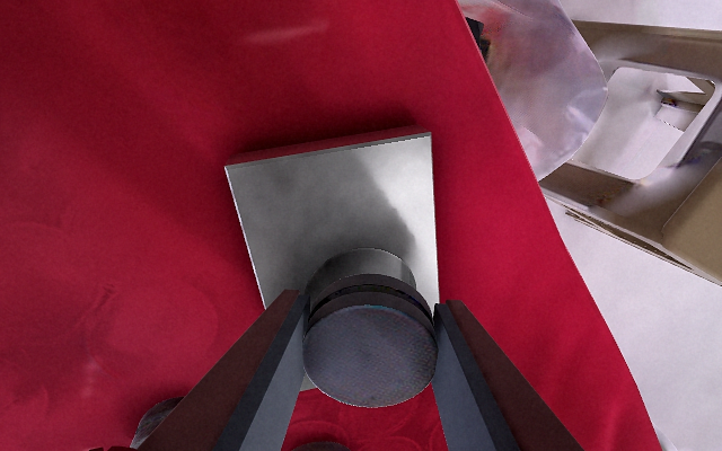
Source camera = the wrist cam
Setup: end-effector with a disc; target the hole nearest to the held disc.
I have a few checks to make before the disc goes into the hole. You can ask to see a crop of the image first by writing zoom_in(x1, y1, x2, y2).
zoom_in(240, 180, 450, 390)
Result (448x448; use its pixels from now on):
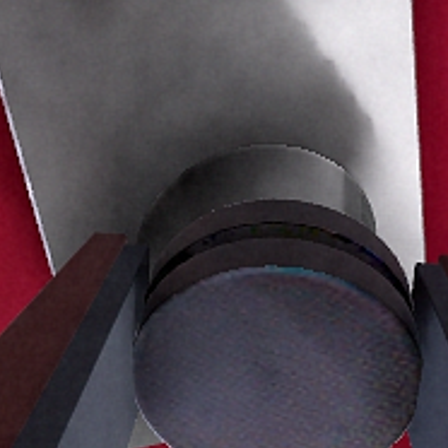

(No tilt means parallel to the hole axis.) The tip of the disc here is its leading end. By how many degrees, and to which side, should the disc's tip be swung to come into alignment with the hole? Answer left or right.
12 degrees, left

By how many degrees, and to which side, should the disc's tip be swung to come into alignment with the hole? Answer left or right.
12 degrees, left

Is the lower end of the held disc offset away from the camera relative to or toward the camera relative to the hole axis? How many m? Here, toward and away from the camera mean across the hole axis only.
toward, 0.0007 m
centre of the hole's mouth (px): (258, 253)
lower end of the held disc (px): (278, 307)
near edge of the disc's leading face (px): (247, 198)
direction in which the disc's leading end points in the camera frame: [0.05, -0.44, 0.89]
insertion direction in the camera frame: [-0.16, -0.40, 0.90]
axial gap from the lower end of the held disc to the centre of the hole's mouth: 0.0130 m
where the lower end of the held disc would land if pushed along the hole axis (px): (261, 248)
